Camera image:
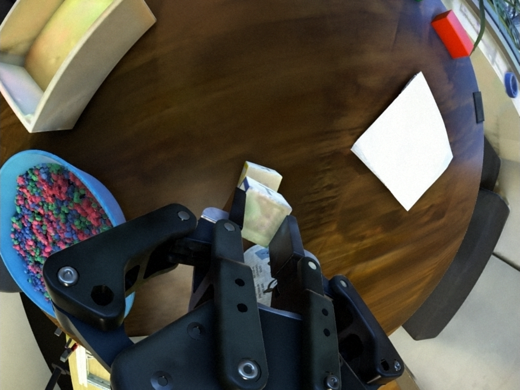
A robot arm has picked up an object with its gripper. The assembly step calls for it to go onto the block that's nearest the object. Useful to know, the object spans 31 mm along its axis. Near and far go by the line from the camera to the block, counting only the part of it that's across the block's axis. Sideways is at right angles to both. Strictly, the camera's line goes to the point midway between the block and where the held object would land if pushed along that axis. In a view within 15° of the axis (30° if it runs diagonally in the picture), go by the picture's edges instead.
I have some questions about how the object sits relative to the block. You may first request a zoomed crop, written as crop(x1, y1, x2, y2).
crop(190, 130, 300, 240)
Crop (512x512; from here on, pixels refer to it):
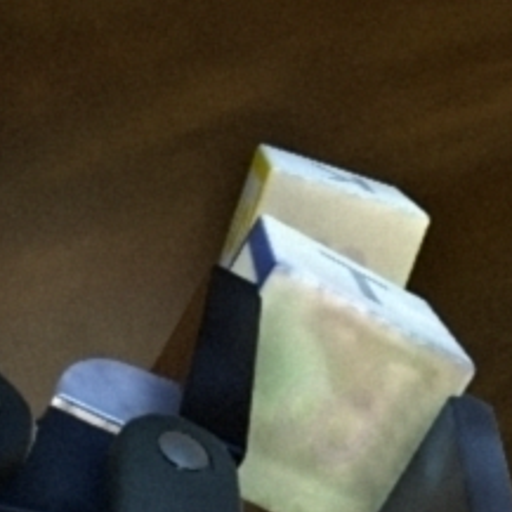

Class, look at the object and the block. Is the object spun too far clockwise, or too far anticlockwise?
clockwise

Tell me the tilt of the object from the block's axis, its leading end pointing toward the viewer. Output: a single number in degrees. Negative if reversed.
0

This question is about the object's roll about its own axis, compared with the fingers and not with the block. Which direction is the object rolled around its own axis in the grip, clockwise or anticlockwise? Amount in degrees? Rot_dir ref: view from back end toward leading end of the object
1 degree clockwise

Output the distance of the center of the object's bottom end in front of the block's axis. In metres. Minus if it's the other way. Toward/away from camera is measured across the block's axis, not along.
-0.0016
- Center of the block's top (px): [324, 271]
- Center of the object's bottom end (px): [296, 340]
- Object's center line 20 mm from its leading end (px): [311, 384]
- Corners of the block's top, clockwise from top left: [270, 163], [433, 216], [375, 372], [216, 325]
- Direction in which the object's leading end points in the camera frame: [-0.13, -0.27, 0.95]
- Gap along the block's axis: 0.0219 m
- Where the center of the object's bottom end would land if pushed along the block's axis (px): [281, 301]
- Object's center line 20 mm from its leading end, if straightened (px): [313, 385]
